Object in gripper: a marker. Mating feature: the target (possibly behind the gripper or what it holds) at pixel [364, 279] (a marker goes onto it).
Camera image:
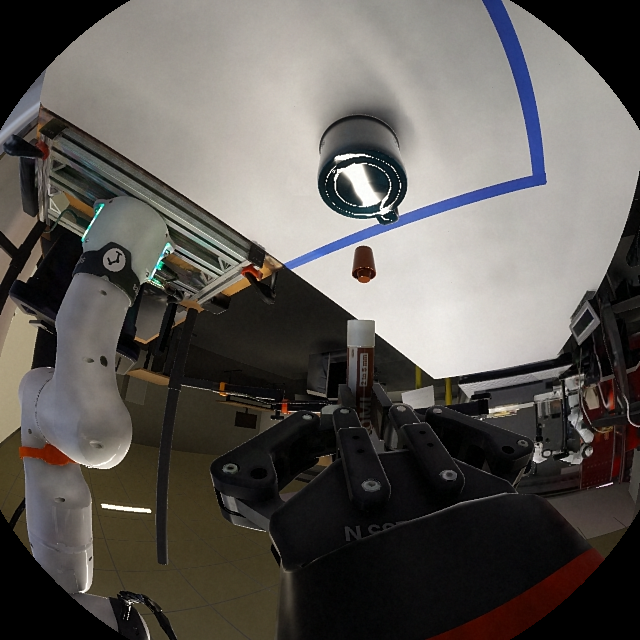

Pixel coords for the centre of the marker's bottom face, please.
(361, 320)
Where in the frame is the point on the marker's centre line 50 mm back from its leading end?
(359, 397)
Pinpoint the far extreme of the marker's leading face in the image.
(361, 321)
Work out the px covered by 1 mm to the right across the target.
1.3
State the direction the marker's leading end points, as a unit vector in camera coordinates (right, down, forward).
[0.02, -1.00, 0.07]
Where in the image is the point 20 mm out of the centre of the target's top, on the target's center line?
(364, 303)
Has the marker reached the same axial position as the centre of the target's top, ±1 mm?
no
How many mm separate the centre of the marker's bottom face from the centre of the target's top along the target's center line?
37.6 mm
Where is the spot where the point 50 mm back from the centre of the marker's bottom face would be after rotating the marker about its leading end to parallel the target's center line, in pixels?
(359, 398)
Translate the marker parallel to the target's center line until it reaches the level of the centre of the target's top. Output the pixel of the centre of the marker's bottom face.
(361, 272)
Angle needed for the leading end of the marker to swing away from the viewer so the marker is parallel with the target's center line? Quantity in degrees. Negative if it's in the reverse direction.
21
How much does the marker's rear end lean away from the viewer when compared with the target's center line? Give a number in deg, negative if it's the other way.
21
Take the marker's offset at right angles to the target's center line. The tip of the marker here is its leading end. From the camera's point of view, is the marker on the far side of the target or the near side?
The near side
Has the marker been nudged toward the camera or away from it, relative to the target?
Toward it
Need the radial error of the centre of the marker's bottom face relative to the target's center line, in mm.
9.1 mm
